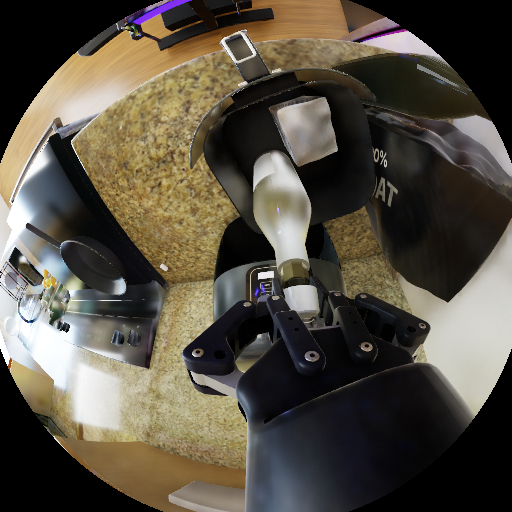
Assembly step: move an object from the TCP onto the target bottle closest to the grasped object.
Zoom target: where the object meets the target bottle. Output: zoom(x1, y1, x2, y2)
zoom(240, 240, 340, 340)
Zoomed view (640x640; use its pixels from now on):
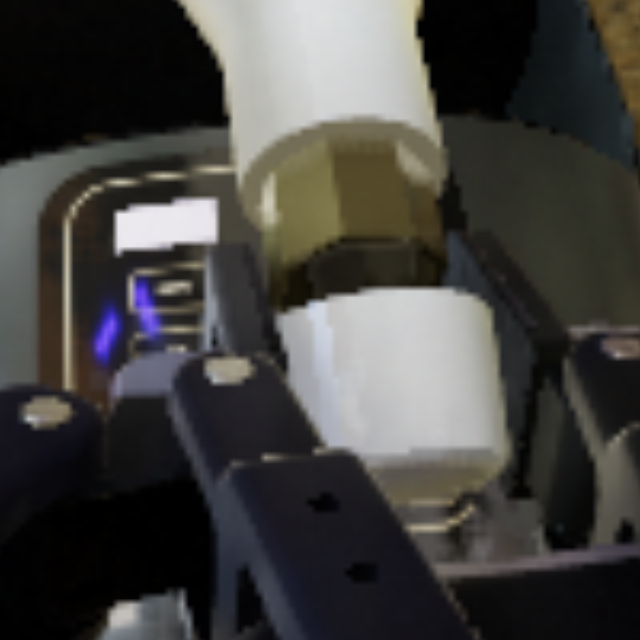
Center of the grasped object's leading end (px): [372, 334]
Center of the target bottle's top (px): [360, 284]
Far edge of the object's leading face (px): [378, 369]
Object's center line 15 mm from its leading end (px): [385, 447]
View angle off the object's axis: 71.2°
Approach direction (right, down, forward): [-0.01, -0.74, 0.67]
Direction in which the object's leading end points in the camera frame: [-0.03, -0.86, 0.51]
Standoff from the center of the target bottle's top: 12.3 mm
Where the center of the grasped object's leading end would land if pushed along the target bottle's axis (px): [359, 255]
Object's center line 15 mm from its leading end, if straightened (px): [388, 439]

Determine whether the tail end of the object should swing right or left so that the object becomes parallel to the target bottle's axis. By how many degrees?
Right, 1.7°

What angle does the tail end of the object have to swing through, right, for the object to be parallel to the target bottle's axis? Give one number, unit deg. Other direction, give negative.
+1.7

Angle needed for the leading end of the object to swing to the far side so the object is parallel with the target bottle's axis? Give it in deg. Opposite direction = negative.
+11.2

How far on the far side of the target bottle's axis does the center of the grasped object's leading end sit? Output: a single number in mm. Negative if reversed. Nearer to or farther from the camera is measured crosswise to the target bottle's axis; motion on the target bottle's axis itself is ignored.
-7.3
